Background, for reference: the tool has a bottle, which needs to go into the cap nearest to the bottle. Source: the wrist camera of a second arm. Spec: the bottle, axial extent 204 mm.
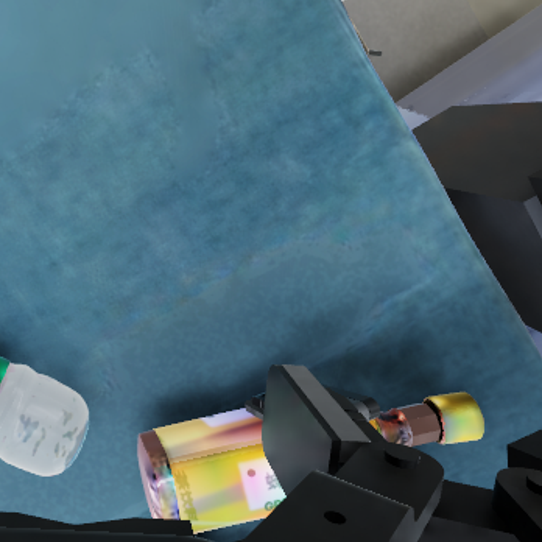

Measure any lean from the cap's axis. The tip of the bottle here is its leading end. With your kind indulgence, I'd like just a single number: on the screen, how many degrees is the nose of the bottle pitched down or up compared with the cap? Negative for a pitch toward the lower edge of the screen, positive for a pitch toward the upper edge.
+4°
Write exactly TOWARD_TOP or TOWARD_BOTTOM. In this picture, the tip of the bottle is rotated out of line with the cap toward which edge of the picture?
TOWARD_TOP
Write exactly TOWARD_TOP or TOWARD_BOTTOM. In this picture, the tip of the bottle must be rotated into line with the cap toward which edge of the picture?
TOWARD_BOTTOM
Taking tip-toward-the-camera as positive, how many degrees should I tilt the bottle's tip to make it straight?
7 degrees
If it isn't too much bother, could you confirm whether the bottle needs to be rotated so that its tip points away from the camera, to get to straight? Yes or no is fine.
No
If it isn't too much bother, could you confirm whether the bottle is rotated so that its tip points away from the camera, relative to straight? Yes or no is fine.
Yes
